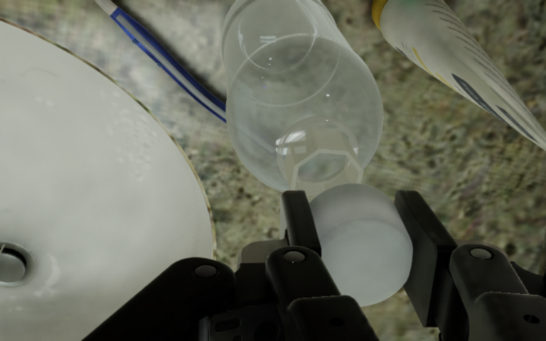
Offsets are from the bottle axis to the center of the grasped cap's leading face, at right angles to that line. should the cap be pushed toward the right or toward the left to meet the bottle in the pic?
toward the left
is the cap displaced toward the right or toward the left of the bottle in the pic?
toward the right
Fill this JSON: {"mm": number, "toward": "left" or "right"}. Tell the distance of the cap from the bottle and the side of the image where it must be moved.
{"mm": 1.8, "toward": "left"}
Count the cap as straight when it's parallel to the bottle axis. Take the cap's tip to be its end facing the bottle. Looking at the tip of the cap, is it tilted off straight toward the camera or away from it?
Away
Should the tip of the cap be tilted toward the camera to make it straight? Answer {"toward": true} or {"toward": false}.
{"toward": true}
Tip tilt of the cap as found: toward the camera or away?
As found, the tip is tilted 4° away from the camera.
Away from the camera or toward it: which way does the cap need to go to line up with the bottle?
toward
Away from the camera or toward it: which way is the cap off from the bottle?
away
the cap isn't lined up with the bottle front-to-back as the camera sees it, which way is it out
back, away from the camera
